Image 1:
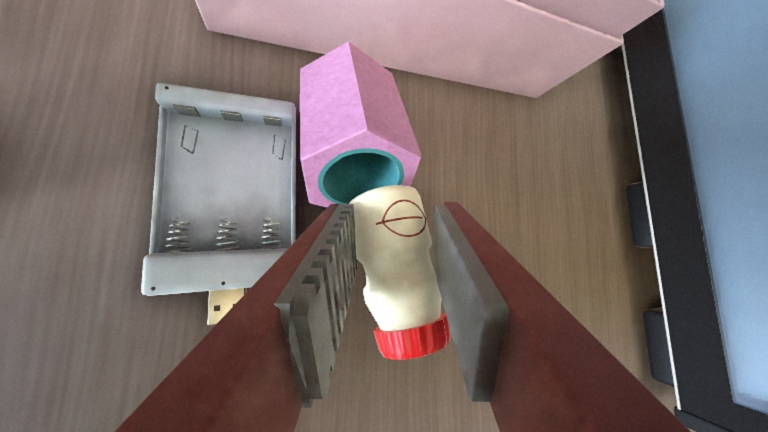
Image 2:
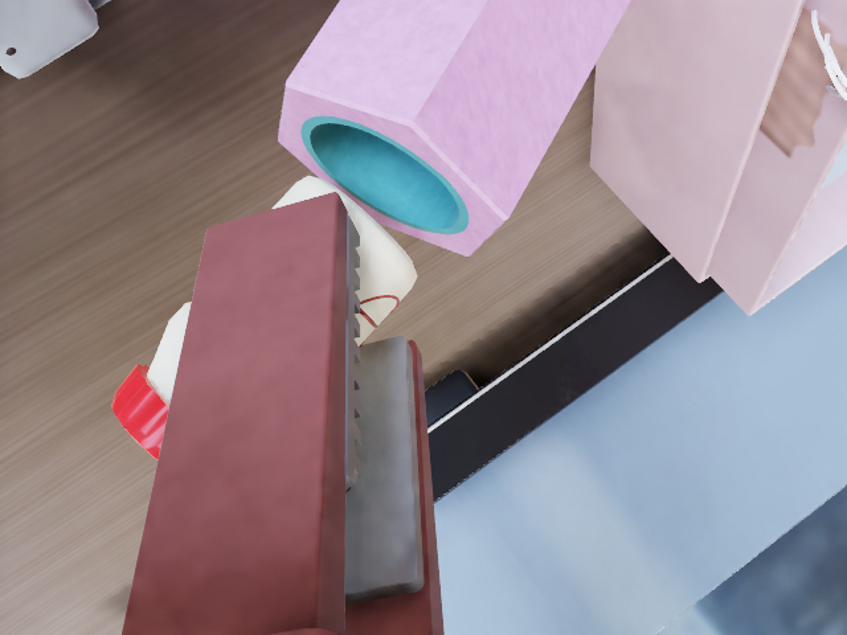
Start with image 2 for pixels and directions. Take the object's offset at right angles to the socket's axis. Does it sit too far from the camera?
Yes.

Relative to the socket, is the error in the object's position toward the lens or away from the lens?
Away from the lens

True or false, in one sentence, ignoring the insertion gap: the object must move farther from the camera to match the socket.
False, it must not move farther from the camera.

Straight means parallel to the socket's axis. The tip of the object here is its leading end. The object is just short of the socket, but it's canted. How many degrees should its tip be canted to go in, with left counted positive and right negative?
+11°

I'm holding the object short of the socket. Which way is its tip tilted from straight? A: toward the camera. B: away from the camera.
A

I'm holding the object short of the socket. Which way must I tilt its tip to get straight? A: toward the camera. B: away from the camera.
B
